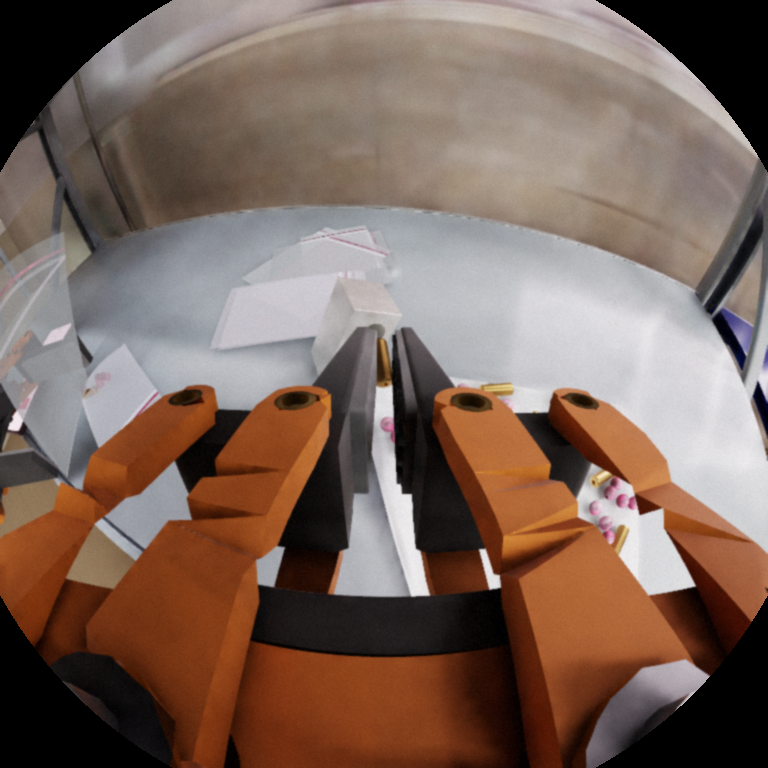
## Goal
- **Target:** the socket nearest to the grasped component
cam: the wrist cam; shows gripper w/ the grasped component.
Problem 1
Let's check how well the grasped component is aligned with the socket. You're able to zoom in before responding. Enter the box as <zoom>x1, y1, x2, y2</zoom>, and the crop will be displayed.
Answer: <zoom>320, 270, 490, 440</zoom>
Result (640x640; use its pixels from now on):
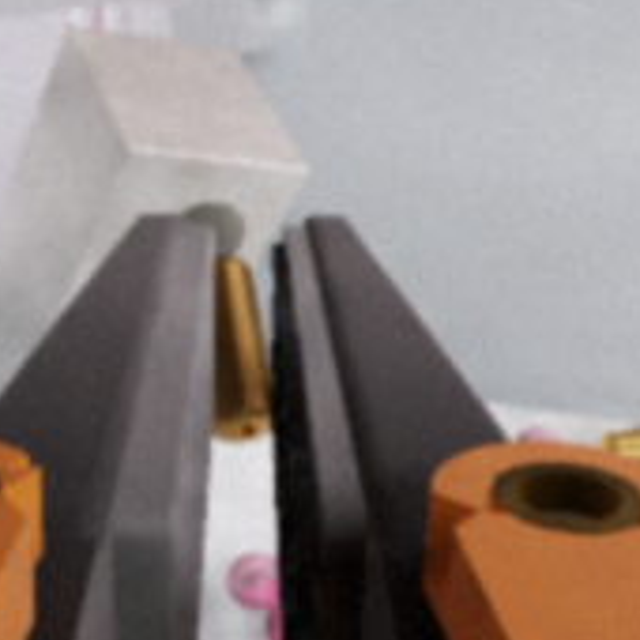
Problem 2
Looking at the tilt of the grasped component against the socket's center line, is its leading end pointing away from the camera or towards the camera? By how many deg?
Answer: 6° towards
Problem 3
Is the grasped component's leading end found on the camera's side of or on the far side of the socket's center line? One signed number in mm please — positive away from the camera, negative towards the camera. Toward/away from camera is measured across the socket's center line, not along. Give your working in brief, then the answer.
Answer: Leading end at (217, 271), socket at (197, 241)
Gap along the axis ≈ 17.0 mm
Pushed straight in, it lands at (168, 173)
Its miss has a component of 73.8 px towards the camera
Scale that way ≈ 5.6 px/mm
Offset = 73.8 / 5.6 = 13.2 mm
Answer: -13.2
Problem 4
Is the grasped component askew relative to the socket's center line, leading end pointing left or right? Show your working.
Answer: Leading end at (217, 271)
10 mm back along its center line: (231, 350)
If it were straight, that would be at (250, 338)
The difference has a component of 23.0 px left
At about 9.65 px/mm, that's 23.0 / 9.65 = 2.4 mm
Its rear end leans asin(2.4 / 10) = 14° that way, so its leading end points right
Answer: right
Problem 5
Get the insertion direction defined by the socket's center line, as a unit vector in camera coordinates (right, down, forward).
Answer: [-0.35, -0.77, 0.53]
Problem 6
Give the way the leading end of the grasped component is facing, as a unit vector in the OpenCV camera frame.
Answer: [-0.15, -0.89, 0.43]
